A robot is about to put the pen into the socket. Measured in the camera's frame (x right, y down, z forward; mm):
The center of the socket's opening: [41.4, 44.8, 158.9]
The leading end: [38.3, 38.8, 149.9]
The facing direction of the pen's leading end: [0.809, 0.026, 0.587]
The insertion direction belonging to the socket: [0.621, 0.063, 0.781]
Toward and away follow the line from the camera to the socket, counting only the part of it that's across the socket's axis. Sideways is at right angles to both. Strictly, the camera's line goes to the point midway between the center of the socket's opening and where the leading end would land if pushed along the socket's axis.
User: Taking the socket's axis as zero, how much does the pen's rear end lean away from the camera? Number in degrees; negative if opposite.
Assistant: 15
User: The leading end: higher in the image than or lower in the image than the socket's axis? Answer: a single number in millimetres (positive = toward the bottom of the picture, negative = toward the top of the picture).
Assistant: -3
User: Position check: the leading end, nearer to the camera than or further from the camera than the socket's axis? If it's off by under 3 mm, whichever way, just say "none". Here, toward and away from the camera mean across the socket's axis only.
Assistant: Nearer
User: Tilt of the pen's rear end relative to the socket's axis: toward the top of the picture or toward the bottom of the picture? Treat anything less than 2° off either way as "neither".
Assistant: Up
